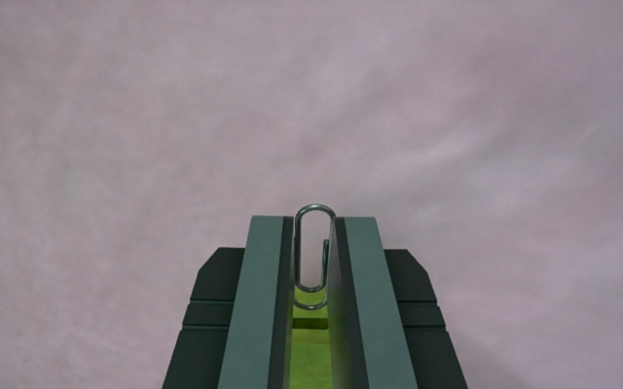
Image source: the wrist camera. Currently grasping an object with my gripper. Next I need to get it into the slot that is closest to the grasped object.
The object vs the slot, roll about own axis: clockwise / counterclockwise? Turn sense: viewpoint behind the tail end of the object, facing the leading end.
counterclockwise
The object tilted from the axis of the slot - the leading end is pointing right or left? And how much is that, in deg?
left, 12°
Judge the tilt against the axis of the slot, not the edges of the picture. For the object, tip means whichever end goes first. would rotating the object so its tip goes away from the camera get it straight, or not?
no
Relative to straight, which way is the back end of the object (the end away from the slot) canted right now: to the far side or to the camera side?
Camera side
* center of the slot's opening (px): x=308, y=323
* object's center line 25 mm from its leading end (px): x=313, y=220
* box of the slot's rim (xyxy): [288, 317, 330, 329]
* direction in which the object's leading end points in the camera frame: [-0.03, 0.77, 0.64]
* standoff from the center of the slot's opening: 9.3 mm
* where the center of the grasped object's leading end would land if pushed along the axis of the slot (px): x=317, y=334
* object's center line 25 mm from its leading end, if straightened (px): x=279, y=221
